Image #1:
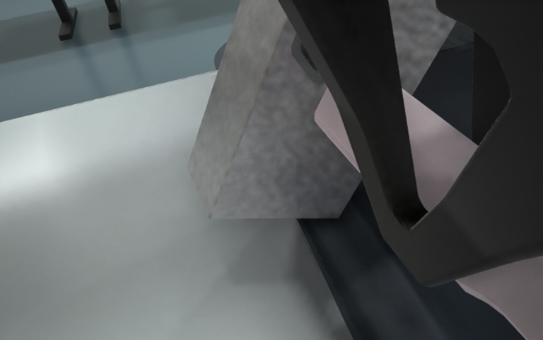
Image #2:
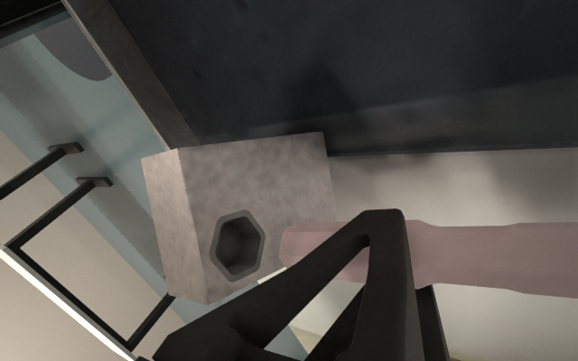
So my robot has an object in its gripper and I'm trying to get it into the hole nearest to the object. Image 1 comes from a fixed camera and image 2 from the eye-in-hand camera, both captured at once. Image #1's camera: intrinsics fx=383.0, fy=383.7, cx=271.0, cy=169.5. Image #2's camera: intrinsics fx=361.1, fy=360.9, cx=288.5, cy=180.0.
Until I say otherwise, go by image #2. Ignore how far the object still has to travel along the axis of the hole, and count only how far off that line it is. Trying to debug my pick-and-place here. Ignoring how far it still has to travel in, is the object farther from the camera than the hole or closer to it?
Farther
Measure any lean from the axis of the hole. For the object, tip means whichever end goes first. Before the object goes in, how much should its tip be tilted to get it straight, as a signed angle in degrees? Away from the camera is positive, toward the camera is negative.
+2°
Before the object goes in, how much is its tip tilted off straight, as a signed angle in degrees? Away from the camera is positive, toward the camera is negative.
-2°
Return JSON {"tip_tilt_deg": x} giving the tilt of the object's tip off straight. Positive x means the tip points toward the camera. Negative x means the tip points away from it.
{"tip_tilt_deg": 2}
